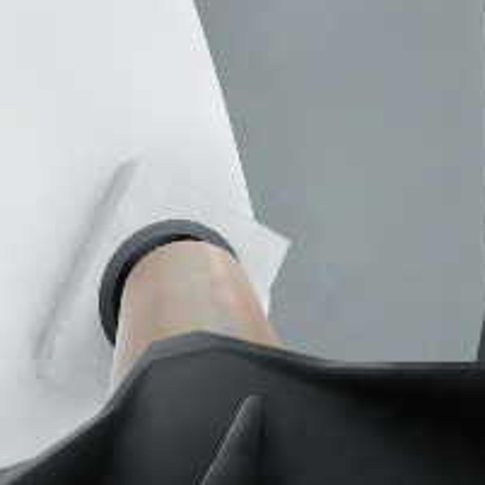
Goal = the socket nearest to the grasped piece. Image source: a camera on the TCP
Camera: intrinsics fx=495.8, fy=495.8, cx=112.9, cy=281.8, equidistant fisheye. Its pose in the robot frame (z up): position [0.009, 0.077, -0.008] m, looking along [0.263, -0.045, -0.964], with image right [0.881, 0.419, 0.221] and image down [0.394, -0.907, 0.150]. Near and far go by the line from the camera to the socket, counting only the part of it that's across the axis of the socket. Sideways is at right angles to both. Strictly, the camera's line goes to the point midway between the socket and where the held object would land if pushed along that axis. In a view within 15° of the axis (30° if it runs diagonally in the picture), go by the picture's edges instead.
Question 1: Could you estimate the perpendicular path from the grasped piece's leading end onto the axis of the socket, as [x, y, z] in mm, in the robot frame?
[-0.1, -0.5, 0.0]
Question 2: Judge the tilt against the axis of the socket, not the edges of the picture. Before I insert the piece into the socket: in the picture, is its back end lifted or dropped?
Dropped
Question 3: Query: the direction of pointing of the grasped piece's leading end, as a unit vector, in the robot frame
[0.15, 0.34, -0.93]
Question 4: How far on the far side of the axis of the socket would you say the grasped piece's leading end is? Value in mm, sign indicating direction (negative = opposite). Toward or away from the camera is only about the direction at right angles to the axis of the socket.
0.1
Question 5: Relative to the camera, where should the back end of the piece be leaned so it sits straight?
Away from the camera
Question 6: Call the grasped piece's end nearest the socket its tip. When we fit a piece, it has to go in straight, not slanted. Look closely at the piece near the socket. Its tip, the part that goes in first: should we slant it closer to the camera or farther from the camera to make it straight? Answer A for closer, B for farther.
A
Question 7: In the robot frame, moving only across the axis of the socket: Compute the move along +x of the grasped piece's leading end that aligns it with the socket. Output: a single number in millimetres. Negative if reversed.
-0.1
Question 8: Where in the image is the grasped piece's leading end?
(187, 303)
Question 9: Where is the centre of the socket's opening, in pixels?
(176, 298)
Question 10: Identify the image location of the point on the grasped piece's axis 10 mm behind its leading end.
(189, 316)
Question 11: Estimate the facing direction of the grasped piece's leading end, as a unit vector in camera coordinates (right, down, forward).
[0.07, -0.38, 0.92]
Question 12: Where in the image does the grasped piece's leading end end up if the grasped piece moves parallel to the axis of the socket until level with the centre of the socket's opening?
(177, 297)
